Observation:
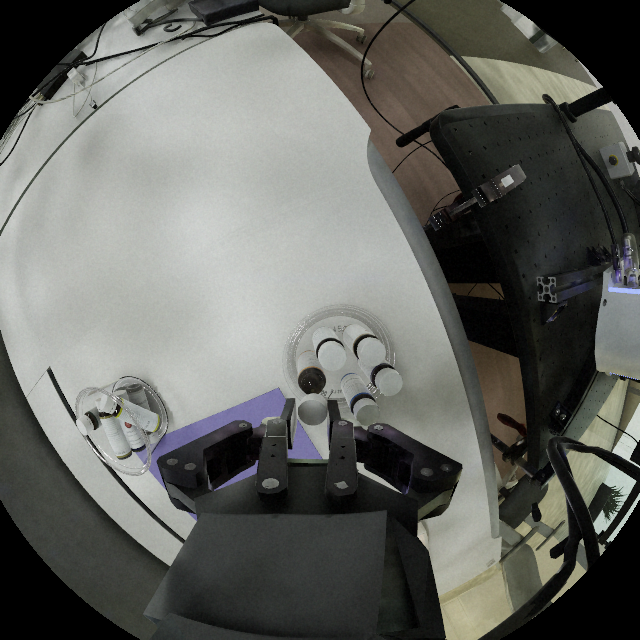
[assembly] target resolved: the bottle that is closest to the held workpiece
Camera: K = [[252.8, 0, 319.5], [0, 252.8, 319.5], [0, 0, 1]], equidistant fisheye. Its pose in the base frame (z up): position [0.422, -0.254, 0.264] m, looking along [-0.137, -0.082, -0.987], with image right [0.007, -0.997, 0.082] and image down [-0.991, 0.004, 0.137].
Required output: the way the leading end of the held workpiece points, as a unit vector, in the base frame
[-0.05, -0.16, -0.99]

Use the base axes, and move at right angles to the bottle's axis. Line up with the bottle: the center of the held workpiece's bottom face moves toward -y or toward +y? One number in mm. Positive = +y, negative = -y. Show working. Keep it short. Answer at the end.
Move to the right ≈ 1.1 mm, along [0.12, -0.99, 0.00]
Move further from the camera ≈ -10.3 mm, along [-0.99, -0.12, 0.00]
y: 1.1 × -0.99 + -10.3 × -0.12 = 0.1 mm
Answer: 0.1

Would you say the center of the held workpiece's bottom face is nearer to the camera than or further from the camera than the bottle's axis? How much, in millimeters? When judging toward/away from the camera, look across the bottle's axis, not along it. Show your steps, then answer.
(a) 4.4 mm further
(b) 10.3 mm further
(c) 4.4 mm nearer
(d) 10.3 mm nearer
Leading end at (314, 405), bottle at (312, 385)
Gap along the axis ≈ 15.6 mm
Pushed straight on, it lands at (312, 397)
Its miss has a component of 11.4 px further from the camera
Scale that way ≈ 1.11 px/mm
Offset = 11.4 / 1.11 = 10.3 mm
Answer: b

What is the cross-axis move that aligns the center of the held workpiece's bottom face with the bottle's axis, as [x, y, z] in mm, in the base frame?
[10.3, 0.2, 0.0]

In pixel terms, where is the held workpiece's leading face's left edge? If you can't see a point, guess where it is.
(300, 406)

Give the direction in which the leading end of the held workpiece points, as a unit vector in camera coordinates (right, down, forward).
[0.08, -0.08, 0.99]

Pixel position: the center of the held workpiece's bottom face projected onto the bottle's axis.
(313, 393)

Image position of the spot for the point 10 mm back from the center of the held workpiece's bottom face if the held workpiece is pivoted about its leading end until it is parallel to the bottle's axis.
(314, 411)

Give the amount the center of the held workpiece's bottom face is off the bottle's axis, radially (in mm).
10.3 mm
